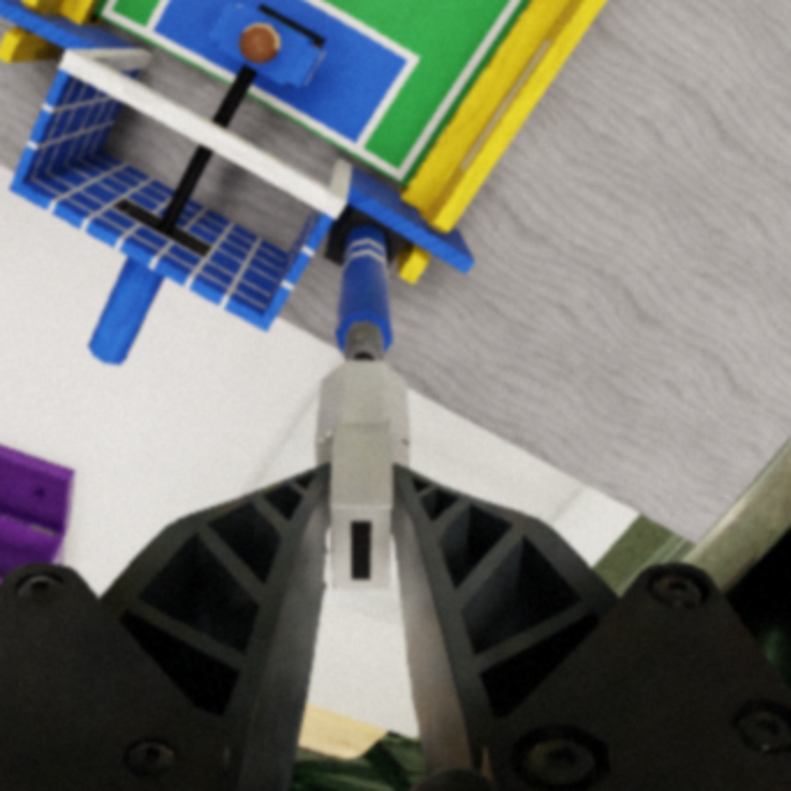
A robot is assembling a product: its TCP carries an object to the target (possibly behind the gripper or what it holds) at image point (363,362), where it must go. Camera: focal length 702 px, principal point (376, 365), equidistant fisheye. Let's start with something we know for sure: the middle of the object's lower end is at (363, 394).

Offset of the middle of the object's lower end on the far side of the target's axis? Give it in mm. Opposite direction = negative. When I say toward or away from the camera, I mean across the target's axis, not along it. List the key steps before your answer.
Leading end at (363, 394), target at (363, 362)
Gap along the axis ≈ 12.8 mm
Pushed straight on, it lands at (364, 365)
Its miss has a component of 3.0 px farther from the camera
Scale that way ≈ 4.42 px/mm
Offset = 3.0 / 4.42 = 0.7 mm
Answer: 0.7
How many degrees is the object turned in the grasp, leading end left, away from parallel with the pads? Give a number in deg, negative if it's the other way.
0
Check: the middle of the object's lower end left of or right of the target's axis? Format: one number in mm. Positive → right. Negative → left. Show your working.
Leading end at (363, 394), target at (363, 362)
Gap along the axis ≈ 12.8 mm
Pushed straight on, it lands at (364, 365)
Its miss has a component of 0.7 px right
Scale that way ≈ 4.88 px/mm
Offset = 0.7 / 4.88 = 0.1 mm
Answer: 0.1
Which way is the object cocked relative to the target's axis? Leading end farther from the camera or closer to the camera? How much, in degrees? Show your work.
Leading end at (363, 394)
30 mm back along its center line: (361, 512)
If it were straight, that would be at (362, 484)
The difference has a component of 29.5 px farther from the camera
At about 5.23 px/mm, that's 29.5 / 5.23 = 5.6 mm
Its back end leans asin(5.6 / 30) = 11° that way, so its leading end points closer to the camera
Answer: Closer, 11°
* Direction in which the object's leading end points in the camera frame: [0.00, -0.59, 0.81]
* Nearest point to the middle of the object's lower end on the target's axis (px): (363, 390)
